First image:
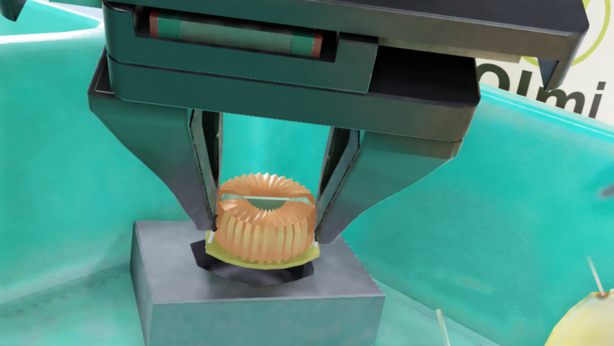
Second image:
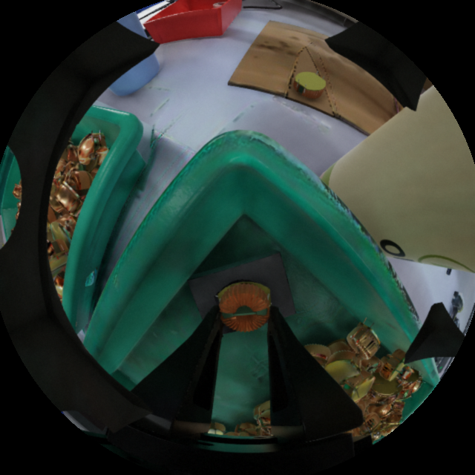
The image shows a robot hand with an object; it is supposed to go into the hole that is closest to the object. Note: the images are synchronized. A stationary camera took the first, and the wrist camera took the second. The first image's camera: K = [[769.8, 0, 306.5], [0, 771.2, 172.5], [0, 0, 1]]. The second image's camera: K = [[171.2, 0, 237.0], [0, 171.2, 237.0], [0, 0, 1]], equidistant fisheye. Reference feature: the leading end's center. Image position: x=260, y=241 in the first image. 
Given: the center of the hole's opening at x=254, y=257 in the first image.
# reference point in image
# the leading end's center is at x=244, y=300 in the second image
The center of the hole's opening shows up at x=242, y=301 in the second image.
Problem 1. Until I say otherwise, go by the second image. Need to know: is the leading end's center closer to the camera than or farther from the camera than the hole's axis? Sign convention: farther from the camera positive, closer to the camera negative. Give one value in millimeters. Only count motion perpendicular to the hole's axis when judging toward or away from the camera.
-2

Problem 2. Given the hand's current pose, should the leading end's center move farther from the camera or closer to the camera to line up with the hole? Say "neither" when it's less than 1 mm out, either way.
Farther

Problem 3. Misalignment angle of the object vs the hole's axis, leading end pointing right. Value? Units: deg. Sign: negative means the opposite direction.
2

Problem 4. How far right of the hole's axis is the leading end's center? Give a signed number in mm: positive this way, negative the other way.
1

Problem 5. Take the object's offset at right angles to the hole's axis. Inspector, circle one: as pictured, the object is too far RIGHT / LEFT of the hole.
Right

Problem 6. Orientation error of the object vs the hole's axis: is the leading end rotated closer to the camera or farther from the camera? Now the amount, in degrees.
9 deg closer

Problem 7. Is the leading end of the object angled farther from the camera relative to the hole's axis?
No
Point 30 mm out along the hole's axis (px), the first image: x=268, y=162
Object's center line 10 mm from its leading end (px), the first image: x=263, y=213
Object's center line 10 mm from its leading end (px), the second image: x=243, y=309
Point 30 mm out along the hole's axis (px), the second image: x=242, y=323
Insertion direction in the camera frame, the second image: [0.04, -0.02, 1.00]
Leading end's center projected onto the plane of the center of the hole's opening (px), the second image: x=244, y=298
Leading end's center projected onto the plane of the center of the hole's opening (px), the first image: x=258, y=254
